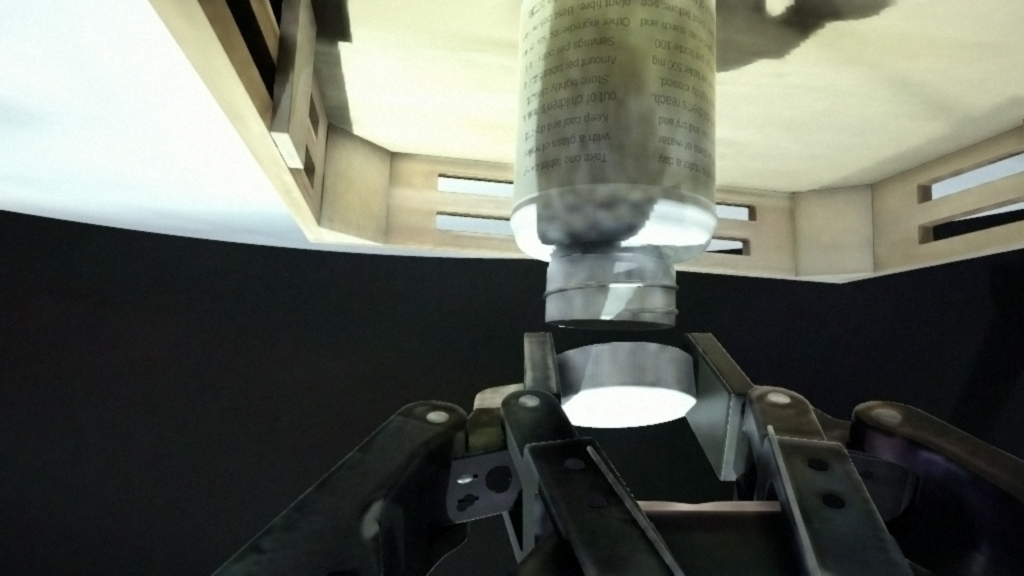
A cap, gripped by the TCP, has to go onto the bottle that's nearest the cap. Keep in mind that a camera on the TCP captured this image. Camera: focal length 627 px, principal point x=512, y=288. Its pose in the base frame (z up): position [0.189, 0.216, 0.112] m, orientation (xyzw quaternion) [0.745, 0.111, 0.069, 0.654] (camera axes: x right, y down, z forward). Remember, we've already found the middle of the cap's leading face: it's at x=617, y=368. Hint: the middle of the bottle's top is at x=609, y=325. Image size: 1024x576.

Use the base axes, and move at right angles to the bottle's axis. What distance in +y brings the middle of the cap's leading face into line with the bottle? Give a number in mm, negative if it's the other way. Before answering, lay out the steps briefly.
Move right ≈ -2.3 mm, along [0.91, 0.40, 0.00]
Move away from the camera ≈ 0.1 mm, along [0.40, -0.91, 0.00]
y: -2.3 × 0.4 + 0.1 × -0.91 = -1.0 mm
=> -1.0

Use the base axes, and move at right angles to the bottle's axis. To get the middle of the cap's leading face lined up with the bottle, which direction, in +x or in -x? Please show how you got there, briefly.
Move right ≈ -2.3 mm, along [0.91, 0.40, 0.00]
Move away from the camera ≈ 0.1 mm, along [0.40, -0.91, 0.00]
x: -2.3 × 0.91 + 0.1 × 0.4 = -2.1 mm
=> -x

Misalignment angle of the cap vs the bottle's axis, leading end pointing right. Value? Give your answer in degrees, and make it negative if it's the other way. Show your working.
Leading end at x=617, y=368
10 mm back along its center line: x=619, y=404
If it were straight, that would be at x=616, y=406
The difference has a component of 3.5 px right
At about 3.85 px/mm, that's 3.5 / 3.85 = 0.9 mm
Its back end leans asin(0.9 / 10) = 5° that way, so its leading end points left
=> -5

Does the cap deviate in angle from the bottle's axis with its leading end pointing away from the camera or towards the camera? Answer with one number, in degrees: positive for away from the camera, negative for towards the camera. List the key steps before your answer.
If it were straight, the cap would be seen about 89° from end-on
It's seen about 72° from end-on
Its back end leans 89 - 72 = 17° towards the camera, so its leading end points away from the camera
=> +17

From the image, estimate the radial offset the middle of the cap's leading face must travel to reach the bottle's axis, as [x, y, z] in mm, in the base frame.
[-2.1, -1.0, 0.0]

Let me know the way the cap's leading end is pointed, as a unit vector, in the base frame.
[0.04, -0.31, -0.95]

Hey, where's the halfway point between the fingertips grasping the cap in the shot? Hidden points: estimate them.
x=614, y=365

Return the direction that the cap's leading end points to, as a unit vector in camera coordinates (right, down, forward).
[0.00, -0.90, 0.44]

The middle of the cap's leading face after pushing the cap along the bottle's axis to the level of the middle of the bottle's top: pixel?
x=617, y=325

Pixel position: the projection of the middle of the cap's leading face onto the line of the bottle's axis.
x=608, y=368
